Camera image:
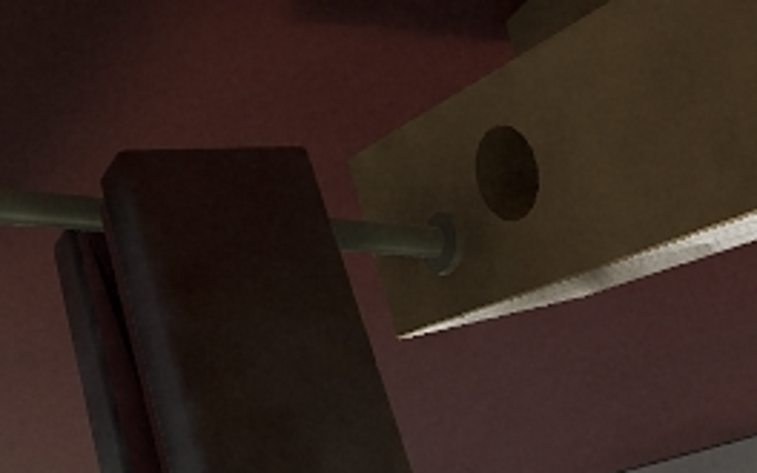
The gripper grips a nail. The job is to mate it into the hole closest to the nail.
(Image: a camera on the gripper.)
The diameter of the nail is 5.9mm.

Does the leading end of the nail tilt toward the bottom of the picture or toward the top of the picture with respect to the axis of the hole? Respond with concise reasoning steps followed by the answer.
Leading end at (446, 243)
30 mm back along its center line: (156, 218)
If it were straight, that would be at (167, 298)
The difference has a component of 80.7 px toward the top of the picture
At about 11.51 px/mm, that's 80.7 / 11.51 = 7.0 mm
Its rear end leans asin(7.0 / 30) = 13° that way, so its leading end points toward the bottom of the picture
Answer: Down
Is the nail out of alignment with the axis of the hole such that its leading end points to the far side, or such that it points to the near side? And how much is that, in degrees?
2° to the near side
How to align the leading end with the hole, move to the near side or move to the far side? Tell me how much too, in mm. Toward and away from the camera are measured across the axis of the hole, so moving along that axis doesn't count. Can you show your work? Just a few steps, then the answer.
Leading end at (446, 243), hole at (506, 173)
Gap along the axis ≈ 3.7 mm
Pushed straight in, it lands at (477, 237)
Its miss has a component of 40.2 px to the far side
Scale that way ≈ 6.58 px/mm
Offset = 40.2 / 6.58 = 6.1 mm
Answer: 6.1 mm to the near side
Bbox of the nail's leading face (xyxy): [430, 212, 464, 273]
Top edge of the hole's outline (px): (496, 125)
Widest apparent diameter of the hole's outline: 98 px
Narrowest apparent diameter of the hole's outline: 62 px
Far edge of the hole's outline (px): (476, 179)
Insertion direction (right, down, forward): [0.88, -0.16, 0.46]
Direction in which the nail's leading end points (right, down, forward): [0.91, 0.07, 0.40]
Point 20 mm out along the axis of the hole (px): (325, 205)
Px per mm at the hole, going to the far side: 6.9
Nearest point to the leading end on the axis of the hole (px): (474, 179)
